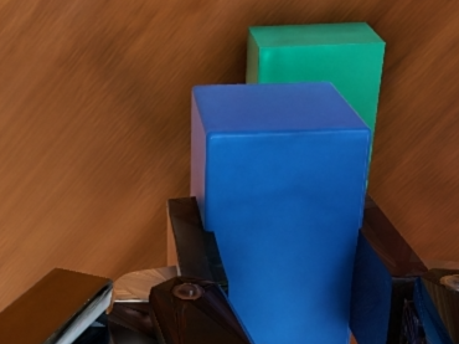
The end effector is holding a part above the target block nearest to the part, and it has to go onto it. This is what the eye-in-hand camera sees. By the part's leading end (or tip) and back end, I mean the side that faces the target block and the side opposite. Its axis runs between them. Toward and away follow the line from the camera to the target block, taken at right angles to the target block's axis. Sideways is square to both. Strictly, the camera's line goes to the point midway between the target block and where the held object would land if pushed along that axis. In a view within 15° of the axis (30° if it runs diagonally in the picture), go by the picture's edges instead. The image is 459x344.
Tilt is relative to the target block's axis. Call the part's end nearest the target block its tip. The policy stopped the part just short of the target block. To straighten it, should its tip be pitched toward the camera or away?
Its tip should be pitched toward the camera.
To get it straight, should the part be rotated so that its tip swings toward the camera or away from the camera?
Toward the camera
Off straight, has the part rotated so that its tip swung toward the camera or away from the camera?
Away from the camera
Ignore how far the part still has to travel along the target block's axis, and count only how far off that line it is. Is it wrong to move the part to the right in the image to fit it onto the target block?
No
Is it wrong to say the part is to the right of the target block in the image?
Yes
